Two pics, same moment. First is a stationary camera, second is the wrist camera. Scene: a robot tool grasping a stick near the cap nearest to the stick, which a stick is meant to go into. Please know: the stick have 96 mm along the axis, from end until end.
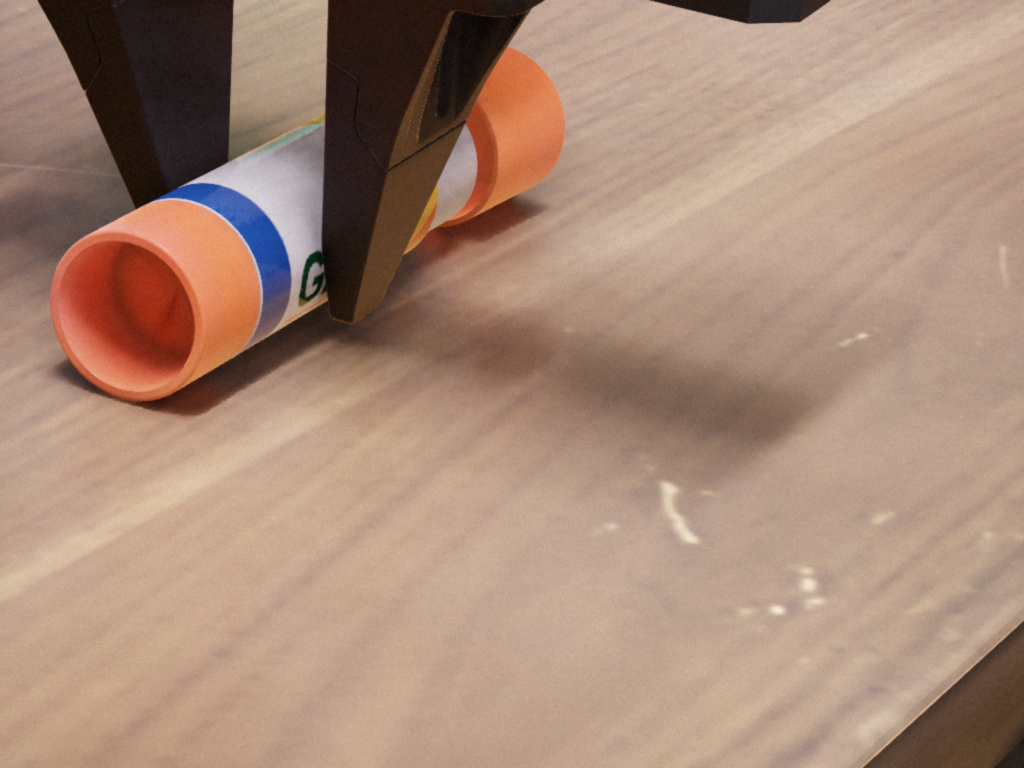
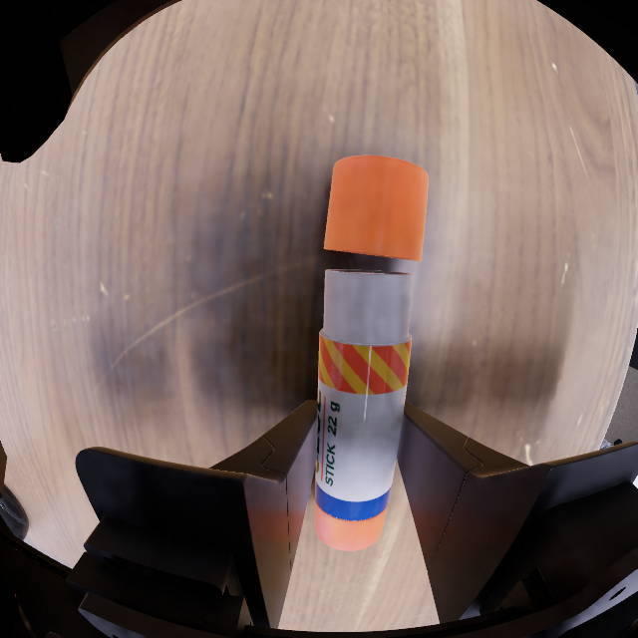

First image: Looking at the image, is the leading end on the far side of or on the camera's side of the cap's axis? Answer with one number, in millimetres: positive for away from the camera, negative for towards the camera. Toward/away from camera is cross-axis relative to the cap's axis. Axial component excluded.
0.4
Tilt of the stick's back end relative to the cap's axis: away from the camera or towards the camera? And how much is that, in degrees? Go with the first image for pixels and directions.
Towards, 4°
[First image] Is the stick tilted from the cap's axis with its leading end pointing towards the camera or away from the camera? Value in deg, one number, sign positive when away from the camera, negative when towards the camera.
4
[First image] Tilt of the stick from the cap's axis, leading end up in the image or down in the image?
Up
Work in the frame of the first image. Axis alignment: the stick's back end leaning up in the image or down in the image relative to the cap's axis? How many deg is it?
Down, 2°
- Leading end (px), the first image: (412, 156)
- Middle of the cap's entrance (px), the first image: (429, 149)
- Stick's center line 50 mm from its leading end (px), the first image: (273, 234)
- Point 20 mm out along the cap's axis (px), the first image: (368, 177)
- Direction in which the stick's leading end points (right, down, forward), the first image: [0.42, -0.30, 0.86]
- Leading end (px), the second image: (368, 271)
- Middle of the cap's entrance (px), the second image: (372, 254)
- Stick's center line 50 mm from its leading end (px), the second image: (358, 430)
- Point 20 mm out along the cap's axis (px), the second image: (363, 324)
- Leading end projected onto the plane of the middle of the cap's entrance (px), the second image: (370, 254)
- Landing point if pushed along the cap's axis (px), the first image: (427, 150)
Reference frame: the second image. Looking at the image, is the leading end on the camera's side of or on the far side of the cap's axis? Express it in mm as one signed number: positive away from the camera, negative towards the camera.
0.2
